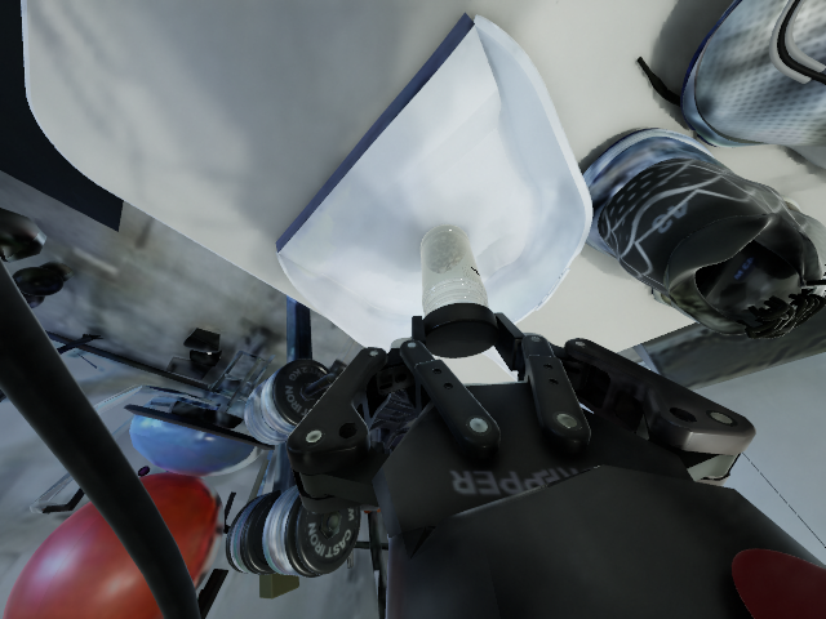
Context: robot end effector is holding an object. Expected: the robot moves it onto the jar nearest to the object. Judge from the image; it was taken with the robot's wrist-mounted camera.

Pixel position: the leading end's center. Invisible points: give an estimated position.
(457, 325)
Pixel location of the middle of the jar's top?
(457, 319)
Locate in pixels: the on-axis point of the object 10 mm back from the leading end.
(459, 338)
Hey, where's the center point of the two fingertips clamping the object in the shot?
(456, 325)
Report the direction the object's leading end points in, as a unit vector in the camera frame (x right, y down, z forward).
[-0.03, -0.80, 0.60]
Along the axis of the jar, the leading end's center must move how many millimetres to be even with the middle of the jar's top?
5.5 mm
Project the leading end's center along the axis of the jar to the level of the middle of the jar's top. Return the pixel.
(456, 319)
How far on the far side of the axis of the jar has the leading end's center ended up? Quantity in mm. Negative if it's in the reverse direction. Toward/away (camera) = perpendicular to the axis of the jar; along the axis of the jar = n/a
-0.8
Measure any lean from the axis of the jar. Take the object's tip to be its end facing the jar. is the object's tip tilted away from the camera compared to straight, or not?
no
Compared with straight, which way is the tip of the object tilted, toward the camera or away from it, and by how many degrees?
Toward the camera, 10.4°
